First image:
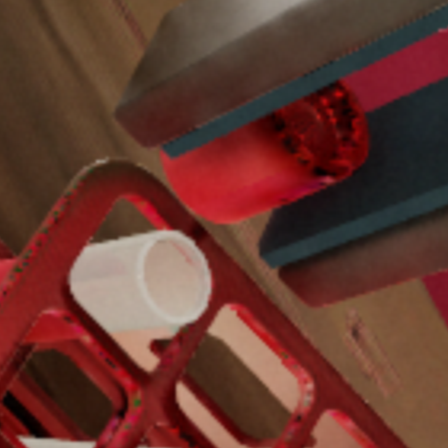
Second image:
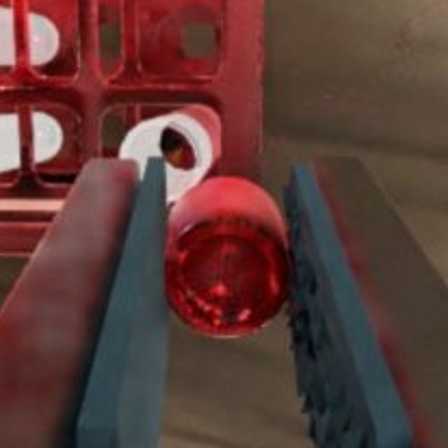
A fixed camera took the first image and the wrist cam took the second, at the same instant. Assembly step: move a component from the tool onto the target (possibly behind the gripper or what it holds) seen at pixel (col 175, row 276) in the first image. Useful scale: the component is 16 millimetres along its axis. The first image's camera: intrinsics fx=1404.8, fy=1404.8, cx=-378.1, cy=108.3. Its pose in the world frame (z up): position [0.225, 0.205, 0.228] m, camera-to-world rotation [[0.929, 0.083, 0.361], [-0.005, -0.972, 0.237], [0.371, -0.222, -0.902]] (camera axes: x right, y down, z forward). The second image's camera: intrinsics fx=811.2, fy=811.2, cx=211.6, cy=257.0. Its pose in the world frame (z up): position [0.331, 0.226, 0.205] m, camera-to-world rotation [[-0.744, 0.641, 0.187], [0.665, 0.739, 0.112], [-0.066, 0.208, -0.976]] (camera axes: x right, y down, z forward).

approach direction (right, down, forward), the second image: [0.07, -0.21, 0.98]
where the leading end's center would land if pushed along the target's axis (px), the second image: (227, 222)
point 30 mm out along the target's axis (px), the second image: (121, 190)
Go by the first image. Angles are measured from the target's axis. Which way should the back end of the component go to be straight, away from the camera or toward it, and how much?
Toward the camera, 4.1 degrees.
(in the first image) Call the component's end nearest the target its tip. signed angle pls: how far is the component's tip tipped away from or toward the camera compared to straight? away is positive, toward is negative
-4.1°
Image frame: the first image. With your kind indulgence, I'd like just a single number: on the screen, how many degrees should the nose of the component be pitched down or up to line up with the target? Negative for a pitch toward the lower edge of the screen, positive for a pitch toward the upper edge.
+7.5°
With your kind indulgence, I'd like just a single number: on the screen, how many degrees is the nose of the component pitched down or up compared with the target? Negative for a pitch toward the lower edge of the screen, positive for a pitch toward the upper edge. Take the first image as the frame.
-7.5°
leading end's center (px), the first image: (206, 164)
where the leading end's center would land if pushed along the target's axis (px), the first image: (157, 177)
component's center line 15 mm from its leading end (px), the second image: (226, 276)
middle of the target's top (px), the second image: (160, 161)
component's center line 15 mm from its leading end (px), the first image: (313, 119)
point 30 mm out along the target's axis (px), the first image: (394, 242)
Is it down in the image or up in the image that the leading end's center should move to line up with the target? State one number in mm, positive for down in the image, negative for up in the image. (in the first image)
12.0
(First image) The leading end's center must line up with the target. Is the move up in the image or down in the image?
down
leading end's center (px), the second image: (224, 232)
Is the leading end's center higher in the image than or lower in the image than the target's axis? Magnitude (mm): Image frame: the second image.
lower, 8.1 mm
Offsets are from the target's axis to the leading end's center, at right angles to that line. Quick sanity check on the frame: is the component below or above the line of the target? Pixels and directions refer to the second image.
Below
